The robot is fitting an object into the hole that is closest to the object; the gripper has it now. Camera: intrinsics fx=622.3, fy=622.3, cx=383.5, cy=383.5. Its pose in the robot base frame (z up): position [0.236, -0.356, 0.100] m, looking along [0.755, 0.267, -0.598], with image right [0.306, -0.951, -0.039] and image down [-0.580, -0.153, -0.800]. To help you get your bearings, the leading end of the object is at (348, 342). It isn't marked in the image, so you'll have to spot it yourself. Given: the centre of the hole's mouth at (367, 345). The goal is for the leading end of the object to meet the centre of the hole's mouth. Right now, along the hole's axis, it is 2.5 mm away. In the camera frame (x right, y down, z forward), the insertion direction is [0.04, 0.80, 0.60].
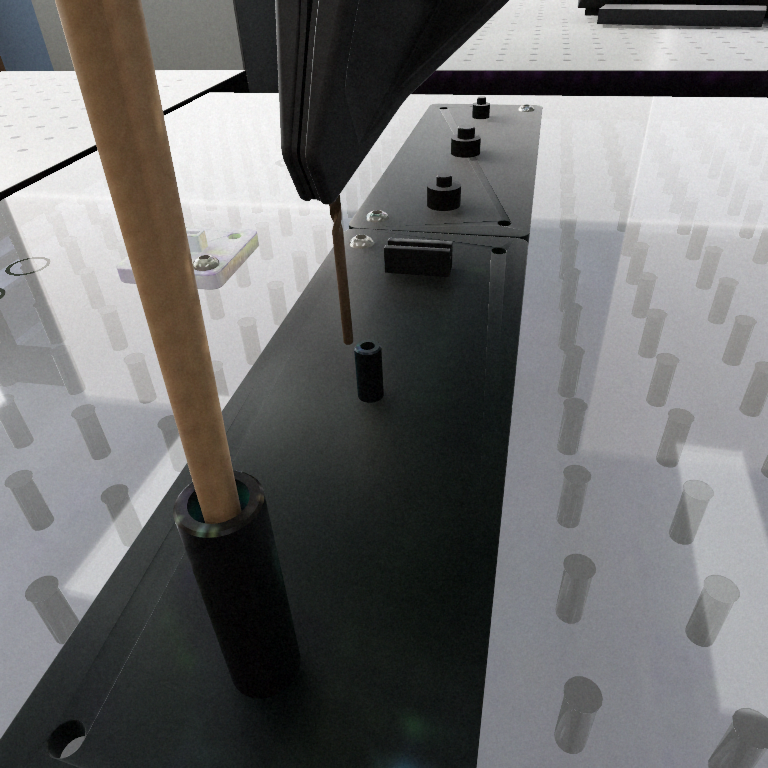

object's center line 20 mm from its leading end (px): (341, 268)
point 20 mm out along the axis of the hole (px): (362, 268)
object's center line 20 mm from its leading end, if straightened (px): (341, 262)
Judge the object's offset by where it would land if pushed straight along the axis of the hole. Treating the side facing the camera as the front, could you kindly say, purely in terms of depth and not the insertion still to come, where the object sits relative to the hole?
In front of it
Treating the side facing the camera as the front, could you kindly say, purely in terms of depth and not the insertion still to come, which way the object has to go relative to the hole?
Toward the back
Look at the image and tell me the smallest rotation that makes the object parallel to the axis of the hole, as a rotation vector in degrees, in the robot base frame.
[-2, 7, 0]
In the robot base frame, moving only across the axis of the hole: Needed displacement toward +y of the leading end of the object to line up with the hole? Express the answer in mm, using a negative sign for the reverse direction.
-3.4
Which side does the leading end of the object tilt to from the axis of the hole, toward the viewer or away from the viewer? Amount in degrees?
6.9° away
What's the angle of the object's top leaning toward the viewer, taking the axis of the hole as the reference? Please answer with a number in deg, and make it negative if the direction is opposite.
+6.9
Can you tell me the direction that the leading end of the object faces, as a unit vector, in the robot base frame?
[0.11, 0.04, -0.99]
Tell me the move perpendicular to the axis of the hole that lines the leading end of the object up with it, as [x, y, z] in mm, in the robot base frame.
[3.2, -3.4, 0.0]
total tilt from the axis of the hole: 6.9°
